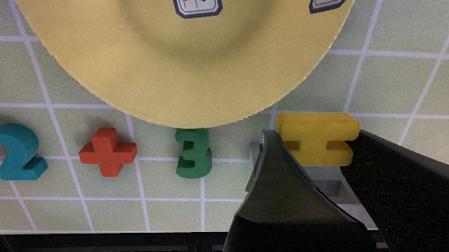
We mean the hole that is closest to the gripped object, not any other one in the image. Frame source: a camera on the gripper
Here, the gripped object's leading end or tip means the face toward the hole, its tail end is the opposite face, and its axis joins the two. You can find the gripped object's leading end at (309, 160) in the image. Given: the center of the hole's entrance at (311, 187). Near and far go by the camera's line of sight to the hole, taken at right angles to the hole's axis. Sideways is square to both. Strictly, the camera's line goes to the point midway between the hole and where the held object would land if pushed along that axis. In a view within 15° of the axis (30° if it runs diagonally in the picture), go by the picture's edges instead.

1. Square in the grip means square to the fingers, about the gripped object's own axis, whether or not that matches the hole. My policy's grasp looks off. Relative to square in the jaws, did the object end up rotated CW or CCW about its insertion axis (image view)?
CW
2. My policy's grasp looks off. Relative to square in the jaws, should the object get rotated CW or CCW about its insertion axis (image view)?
CCW
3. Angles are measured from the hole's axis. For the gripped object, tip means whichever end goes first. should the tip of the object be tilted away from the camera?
yes
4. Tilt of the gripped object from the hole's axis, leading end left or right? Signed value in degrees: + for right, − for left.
1
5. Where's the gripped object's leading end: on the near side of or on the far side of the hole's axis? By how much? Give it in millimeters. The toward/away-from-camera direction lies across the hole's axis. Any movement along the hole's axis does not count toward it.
3 mm to the near side
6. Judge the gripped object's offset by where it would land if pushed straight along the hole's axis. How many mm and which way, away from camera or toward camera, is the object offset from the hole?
3 mm toward the camera.
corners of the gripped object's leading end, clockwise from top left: (272, 153), (339, 153), (349, 167), (276, 166)
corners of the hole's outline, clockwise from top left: (275, 180), (340, 180), (350, 196), (279, 196)
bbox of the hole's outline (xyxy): [275, 180, 350, 196]
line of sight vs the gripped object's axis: 58°
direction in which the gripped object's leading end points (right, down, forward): [0.01, 0.90, 0.43]
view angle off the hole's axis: 49°
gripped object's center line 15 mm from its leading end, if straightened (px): (314, 133)
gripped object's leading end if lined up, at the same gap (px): (317, 158)
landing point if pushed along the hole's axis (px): (303, 189)
